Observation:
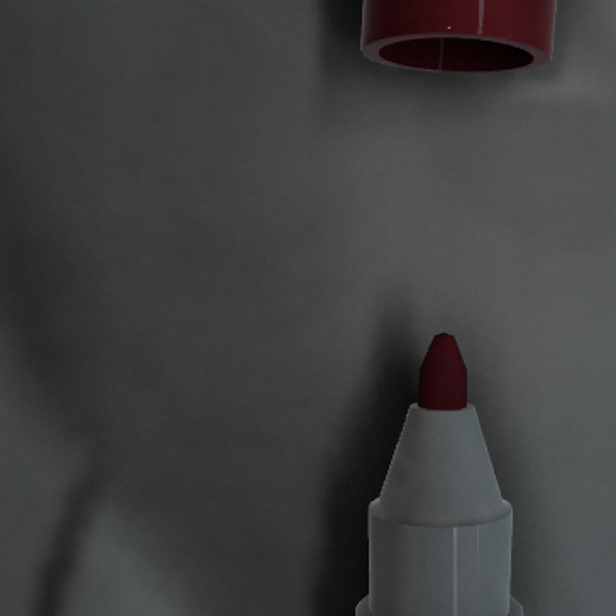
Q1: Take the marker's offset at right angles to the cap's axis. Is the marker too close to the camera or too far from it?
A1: Too close
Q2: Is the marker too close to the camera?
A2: Yes.
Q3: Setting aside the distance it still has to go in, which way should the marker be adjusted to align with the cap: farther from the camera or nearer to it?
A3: Farther
